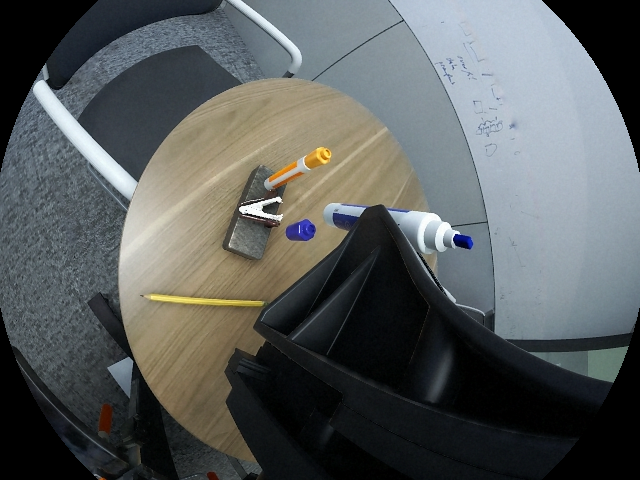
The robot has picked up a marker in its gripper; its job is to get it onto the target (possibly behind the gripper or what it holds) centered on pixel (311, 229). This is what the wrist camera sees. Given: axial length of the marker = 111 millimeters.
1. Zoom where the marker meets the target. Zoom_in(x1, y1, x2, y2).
zoom_in(270, 140, 390, 260)
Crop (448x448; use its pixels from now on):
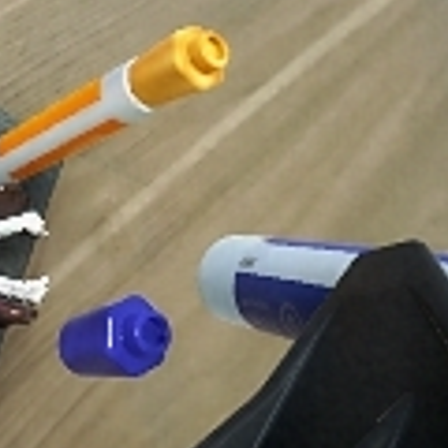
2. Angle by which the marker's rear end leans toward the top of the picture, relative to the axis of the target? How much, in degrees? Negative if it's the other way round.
-11
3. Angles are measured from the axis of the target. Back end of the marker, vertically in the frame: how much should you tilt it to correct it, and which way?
11°, up
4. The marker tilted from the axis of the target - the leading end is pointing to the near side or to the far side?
far side
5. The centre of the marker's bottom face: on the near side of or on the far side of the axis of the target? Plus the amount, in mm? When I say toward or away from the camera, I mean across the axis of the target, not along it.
near side, 1.6 mm
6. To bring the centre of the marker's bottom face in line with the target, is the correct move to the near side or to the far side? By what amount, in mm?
far side, 1.6 mm
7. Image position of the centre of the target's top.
(154, 332)
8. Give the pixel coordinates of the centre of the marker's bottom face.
(236, 278)
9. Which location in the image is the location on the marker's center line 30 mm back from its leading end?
(315, 293)
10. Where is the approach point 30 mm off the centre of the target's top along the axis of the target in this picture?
(247, 314)
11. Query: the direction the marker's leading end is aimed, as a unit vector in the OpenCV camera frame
[-0.40, -0.18, 0.90]
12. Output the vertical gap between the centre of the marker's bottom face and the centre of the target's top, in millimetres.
30.5 mm
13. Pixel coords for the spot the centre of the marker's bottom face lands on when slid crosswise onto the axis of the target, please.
(249, 314)
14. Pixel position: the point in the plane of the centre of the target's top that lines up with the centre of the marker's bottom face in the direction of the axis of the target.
(142, 301)
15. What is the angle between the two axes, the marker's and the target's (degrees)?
23°
